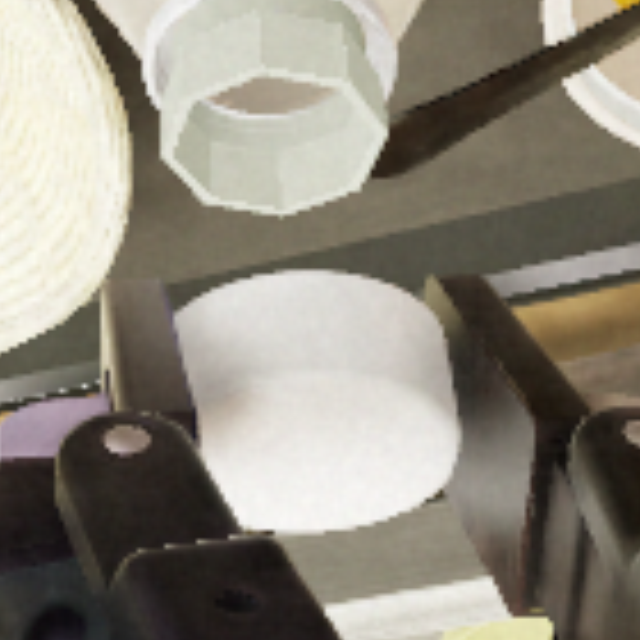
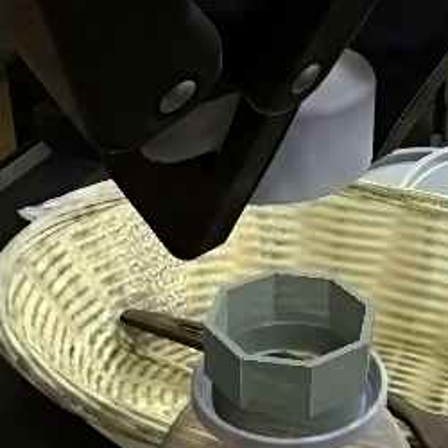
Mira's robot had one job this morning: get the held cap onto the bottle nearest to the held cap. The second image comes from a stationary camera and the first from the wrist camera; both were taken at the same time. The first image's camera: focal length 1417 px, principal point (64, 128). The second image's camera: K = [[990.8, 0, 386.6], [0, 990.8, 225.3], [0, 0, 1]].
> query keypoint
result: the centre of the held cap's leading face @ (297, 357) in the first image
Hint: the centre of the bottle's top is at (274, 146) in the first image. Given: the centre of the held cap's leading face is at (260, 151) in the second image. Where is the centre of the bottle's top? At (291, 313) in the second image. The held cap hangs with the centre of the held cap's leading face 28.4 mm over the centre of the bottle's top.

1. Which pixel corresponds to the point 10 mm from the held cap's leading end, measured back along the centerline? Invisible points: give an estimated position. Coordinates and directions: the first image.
(304, 433)
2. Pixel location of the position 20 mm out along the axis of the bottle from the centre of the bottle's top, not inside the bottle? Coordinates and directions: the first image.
(283, 272)
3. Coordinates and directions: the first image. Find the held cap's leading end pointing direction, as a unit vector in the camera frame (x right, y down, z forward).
[0.04, -0.73, 0.68]
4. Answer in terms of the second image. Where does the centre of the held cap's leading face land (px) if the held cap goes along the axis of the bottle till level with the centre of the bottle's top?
(260, 304)
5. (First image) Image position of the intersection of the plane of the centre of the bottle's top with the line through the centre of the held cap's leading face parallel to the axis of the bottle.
(282, 174)
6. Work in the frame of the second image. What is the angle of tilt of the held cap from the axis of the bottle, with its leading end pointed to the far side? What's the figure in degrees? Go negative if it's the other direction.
0.3
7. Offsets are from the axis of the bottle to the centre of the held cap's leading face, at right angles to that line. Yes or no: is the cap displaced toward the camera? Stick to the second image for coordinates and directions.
No
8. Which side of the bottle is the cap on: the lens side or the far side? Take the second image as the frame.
the far side
